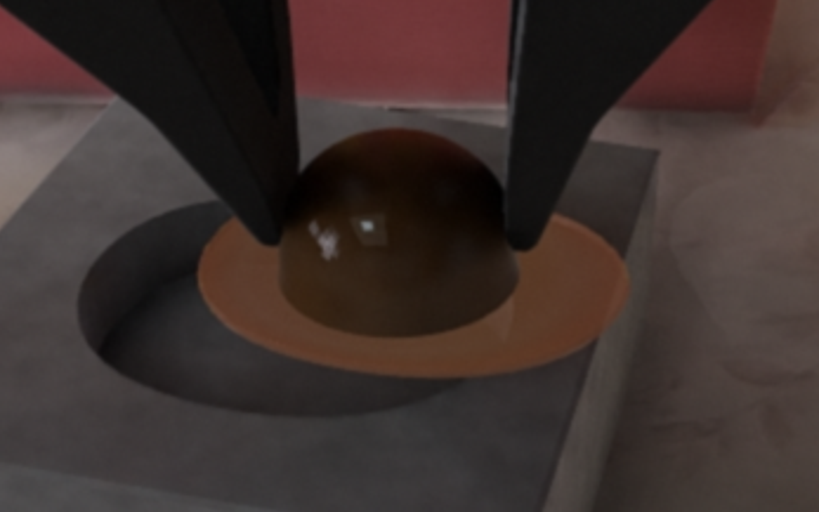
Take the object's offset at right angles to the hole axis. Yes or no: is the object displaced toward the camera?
Yes
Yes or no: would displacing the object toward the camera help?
No
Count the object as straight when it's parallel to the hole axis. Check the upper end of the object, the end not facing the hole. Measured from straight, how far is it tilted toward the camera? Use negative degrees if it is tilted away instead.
-5°
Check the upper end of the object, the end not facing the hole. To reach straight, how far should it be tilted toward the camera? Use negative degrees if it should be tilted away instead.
5°
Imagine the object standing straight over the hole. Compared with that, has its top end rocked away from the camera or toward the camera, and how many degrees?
Away from the camera, 5 degrees.
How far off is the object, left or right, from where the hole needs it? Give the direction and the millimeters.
13.7 mm right
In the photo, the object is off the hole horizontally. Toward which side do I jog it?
The left side
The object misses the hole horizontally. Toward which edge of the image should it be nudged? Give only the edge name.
left
